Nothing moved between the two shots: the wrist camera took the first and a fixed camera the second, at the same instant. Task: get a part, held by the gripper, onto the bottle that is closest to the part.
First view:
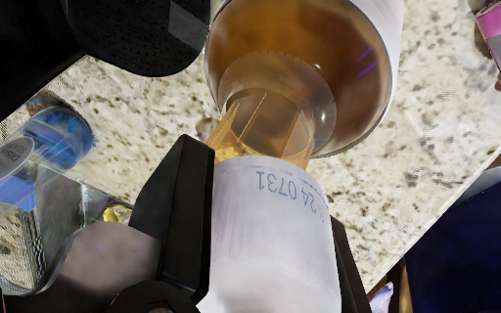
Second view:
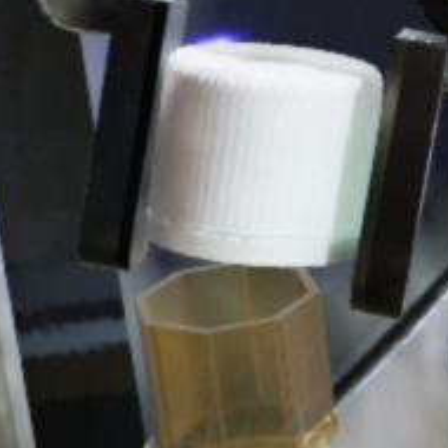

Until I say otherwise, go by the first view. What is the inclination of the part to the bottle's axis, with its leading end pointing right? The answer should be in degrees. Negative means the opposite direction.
-13
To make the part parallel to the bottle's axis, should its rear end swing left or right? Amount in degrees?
13° left
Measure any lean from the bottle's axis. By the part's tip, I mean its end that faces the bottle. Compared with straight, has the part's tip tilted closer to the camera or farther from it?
Farther from the camera.
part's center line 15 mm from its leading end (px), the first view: (251,269)
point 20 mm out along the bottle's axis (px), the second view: (205,155)
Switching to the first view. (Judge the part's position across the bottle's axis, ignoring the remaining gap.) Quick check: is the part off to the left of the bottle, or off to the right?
It's off to the right.
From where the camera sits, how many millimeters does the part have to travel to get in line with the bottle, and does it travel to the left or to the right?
5 mm, to the left
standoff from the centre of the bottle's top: 6 mm
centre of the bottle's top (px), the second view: (225,294)
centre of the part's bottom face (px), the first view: (256,211)
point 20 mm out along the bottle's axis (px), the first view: (207,252)
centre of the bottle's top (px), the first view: (242,186)
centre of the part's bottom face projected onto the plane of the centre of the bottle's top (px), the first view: (265,192)
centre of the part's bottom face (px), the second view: (256,239)
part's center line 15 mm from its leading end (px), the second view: (264,131)
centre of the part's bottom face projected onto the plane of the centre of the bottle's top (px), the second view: (262,283)
